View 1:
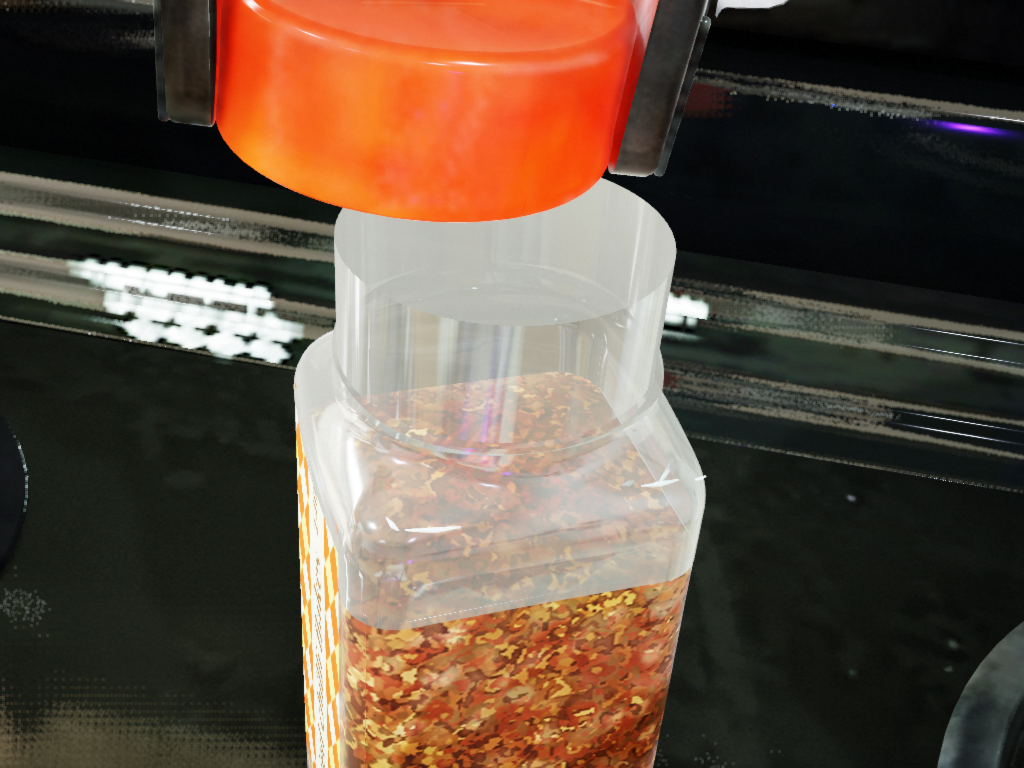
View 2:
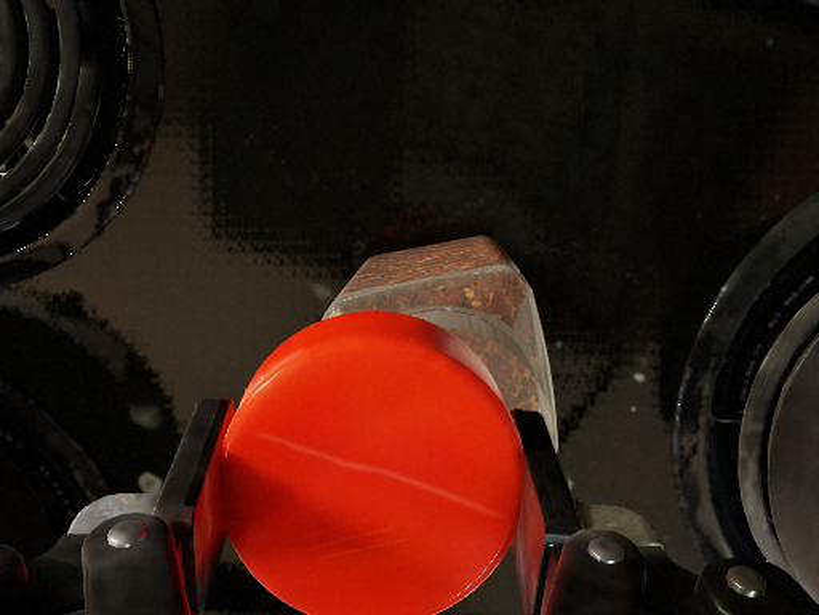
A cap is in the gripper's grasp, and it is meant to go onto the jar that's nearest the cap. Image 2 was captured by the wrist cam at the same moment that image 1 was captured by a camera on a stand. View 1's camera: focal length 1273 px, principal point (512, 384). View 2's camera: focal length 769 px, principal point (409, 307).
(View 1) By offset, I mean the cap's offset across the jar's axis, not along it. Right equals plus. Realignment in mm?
13.8 mm
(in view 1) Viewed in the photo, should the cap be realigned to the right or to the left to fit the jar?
Right
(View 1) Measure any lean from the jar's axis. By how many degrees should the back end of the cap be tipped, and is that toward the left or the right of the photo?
5°, toward the left.
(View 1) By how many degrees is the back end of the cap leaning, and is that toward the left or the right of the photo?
5°, toward the right.
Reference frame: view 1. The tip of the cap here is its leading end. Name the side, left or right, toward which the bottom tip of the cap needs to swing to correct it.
right
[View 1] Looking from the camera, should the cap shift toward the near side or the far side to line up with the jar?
Near side
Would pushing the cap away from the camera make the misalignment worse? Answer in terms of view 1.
Yes
